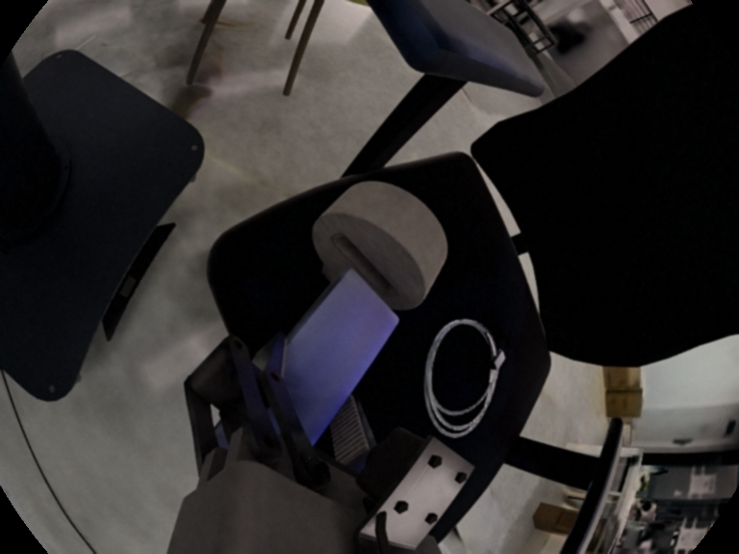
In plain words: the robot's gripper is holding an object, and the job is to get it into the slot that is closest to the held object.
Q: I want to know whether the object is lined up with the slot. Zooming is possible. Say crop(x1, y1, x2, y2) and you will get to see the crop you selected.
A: crop(200, 200, 530, 530)
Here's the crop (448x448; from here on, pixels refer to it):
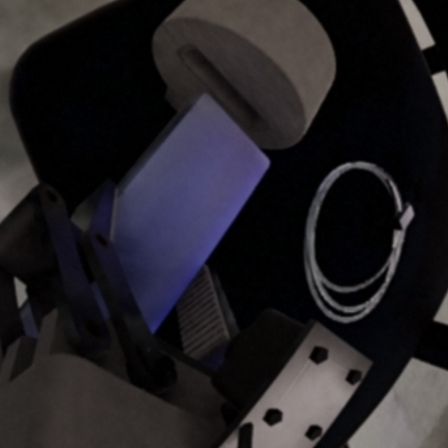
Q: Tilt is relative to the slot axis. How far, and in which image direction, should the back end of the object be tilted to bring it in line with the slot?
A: 2° to the right
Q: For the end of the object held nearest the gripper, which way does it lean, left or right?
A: left
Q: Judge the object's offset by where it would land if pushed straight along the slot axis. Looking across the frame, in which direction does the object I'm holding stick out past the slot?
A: To the right.
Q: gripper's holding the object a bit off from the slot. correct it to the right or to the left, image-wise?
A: to the left
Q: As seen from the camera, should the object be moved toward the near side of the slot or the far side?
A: near
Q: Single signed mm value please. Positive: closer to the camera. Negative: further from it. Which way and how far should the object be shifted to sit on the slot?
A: 2.7
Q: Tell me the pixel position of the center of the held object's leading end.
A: (234, 128)
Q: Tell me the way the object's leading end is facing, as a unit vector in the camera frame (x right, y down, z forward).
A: [0.54, -0.69, 0.48]
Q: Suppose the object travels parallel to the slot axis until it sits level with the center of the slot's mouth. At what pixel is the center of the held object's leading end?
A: (246, 110)
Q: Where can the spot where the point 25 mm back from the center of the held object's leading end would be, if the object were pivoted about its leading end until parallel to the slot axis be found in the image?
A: (209, 163)
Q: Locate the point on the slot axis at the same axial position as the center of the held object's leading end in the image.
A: (210, 108)
